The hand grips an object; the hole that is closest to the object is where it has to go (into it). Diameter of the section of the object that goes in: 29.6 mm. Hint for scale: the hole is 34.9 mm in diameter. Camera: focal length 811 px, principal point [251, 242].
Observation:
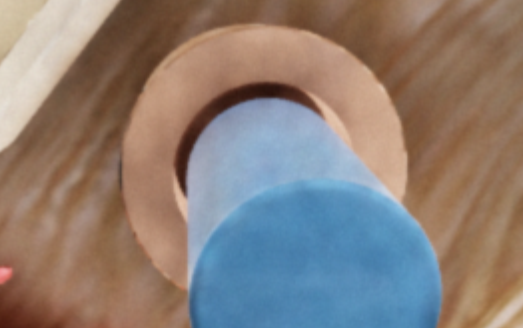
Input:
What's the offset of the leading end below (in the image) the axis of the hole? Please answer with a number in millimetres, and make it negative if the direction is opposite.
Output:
0

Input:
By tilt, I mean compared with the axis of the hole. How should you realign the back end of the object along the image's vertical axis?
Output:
Tilt it up

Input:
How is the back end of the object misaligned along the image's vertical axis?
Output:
Tilted down

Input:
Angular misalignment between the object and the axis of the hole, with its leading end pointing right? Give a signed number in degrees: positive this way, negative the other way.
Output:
1

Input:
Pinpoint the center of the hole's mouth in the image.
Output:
[265, 176]

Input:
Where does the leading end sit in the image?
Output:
[267, 178]

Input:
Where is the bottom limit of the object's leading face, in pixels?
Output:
[266, 254]

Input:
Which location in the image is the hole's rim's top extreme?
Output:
[266, 82]

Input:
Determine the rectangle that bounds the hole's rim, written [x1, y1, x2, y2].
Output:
[173, 82, 355, 264]

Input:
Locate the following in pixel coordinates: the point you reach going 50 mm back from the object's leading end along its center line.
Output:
[306, 273]

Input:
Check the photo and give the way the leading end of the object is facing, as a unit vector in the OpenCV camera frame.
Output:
[-0.08, -0.31, 0.95]

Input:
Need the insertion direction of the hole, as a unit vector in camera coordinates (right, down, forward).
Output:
[-0.09, -0.26, 0.96]

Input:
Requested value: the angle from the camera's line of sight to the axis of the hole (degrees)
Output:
12 deg

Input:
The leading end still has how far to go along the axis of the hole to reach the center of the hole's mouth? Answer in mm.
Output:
Unclear from nearly end-on: probably 0 to 9 mm. A look from the side would help.

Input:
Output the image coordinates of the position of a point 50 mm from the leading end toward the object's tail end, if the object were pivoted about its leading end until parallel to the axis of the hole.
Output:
[311, 252]

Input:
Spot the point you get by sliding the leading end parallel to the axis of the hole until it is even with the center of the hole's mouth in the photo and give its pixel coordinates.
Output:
[264, 173]

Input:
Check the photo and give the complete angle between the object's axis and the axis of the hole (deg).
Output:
3 deg
